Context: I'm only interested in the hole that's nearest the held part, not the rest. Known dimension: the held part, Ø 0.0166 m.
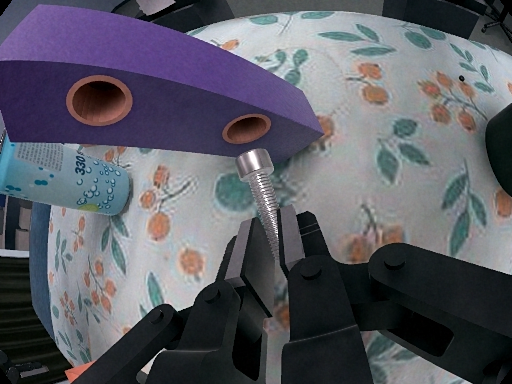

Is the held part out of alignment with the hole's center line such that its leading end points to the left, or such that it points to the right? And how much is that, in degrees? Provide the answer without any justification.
1° left
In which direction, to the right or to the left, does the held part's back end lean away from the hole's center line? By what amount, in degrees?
1° right
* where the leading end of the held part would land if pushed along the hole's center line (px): (243, 132)
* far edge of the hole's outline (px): (249, 139)
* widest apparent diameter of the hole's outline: 41 px
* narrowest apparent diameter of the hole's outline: 22 px
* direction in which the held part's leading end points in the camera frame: [-0.31, -0.93, 0.21]
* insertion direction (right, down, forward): [-0.28, -0.92, 0.28]
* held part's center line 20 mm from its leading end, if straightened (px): (262, 194)
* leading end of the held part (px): (250, 156)
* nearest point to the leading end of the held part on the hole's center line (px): (254, 154)
